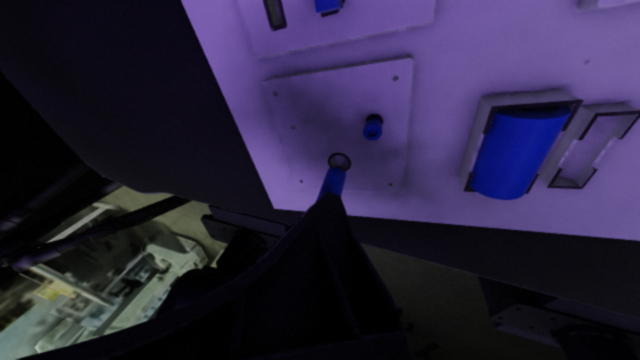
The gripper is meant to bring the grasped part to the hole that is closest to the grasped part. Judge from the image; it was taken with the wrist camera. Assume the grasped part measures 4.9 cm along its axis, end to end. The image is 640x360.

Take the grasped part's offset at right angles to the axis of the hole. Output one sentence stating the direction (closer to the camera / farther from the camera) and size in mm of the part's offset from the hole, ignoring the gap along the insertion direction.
The part is 5.8 mm closer to the camera.

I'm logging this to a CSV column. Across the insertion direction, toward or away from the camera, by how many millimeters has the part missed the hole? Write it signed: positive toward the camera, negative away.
5.8

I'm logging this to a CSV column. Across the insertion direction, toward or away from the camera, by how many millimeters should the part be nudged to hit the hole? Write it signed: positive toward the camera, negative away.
-5.8
